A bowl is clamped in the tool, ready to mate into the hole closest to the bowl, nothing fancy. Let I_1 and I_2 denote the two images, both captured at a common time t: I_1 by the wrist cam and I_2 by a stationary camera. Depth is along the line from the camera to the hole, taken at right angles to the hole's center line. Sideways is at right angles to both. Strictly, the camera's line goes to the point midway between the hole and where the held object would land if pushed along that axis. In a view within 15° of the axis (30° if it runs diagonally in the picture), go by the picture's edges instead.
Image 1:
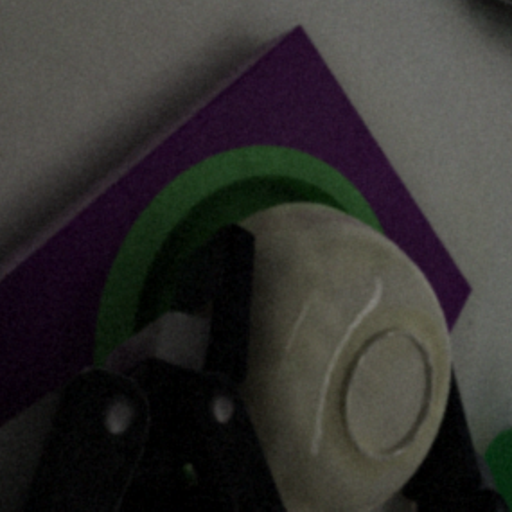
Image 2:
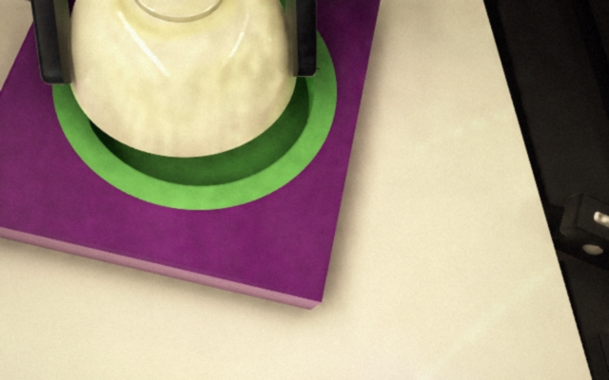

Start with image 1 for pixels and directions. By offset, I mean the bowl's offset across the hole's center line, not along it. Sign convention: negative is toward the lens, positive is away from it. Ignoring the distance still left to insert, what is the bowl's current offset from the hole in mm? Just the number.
4
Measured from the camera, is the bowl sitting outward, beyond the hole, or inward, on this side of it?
Outward
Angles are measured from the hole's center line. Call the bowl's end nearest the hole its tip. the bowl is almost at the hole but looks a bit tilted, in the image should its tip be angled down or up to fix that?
its tip should be angled down.
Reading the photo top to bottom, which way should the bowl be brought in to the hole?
Toward the top
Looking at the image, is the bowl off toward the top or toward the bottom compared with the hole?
It's off toward the bottom of the image.
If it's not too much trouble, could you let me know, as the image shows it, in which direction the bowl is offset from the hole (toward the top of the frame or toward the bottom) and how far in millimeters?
Toward the bottom of the frame, 5 mm
